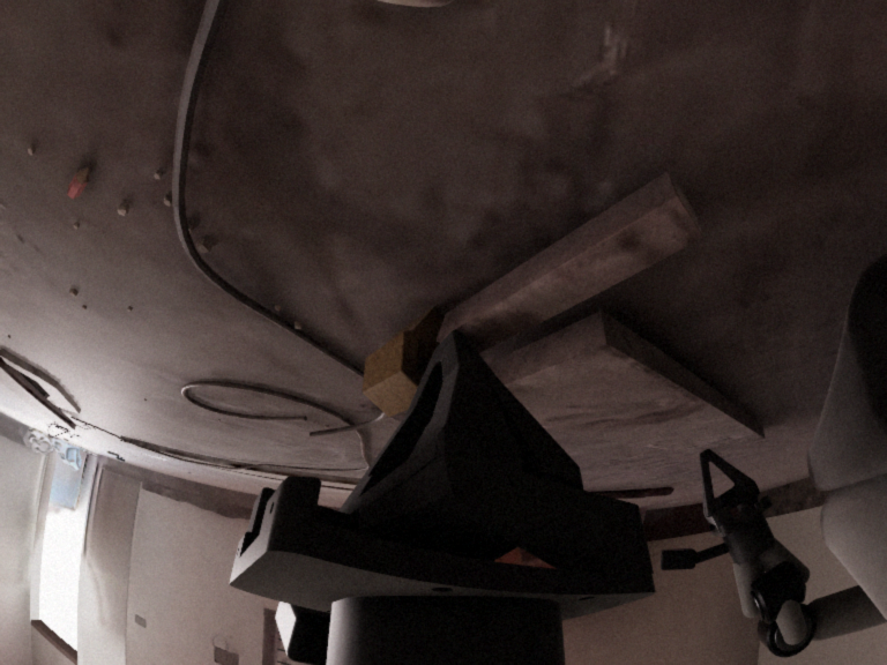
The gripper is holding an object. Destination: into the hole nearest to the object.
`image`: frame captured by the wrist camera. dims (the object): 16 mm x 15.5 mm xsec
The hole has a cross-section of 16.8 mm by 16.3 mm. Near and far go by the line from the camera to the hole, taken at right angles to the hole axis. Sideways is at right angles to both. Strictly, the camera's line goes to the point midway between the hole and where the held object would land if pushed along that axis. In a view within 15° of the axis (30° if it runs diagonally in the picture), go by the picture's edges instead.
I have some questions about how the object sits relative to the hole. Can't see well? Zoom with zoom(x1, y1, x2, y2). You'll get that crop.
zoom(390, 230, 600, 440)
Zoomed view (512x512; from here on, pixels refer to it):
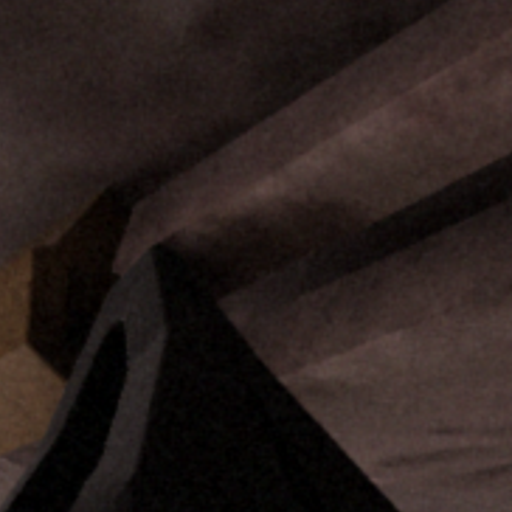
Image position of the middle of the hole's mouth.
(104, 318)
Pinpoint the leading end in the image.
(157, 261)
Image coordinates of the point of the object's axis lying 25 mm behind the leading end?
(255, 205)
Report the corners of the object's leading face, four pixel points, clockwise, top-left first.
(134, 203), (200, 254), (180, 320), (109, 270)
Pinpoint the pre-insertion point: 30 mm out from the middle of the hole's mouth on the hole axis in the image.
(214, 260)
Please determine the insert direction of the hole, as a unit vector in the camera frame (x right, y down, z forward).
[-0.60, 0.36, 0.72]
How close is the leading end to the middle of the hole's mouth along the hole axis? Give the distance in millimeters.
13.0 mm
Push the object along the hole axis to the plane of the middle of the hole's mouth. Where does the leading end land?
(113, 286)
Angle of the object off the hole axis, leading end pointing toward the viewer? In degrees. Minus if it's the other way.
0
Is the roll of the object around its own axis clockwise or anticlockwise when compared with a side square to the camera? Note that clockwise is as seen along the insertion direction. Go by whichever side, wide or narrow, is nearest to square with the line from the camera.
Anticlockwise
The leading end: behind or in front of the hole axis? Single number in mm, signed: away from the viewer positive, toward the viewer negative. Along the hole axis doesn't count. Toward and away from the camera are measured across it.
5.7
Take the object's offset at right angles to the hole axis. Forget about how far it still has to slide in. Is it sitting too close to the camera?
No
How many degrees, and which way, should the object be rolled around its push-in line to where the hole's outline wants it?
18° counterclockwise.
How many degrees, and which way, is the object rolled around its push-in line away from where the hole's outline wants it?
18° clockwise.
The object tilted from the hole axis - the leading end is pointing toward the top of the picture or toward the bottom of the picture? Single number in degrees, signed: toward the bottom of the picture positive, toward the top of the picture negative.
0
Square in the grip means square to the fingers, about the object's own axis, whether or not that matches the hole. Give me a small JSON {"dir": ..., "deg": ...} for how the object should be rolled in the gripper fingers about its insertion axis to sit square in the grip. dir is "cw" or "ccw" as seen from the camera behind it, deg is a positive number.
{"dir": "ccw", "deg": 8}
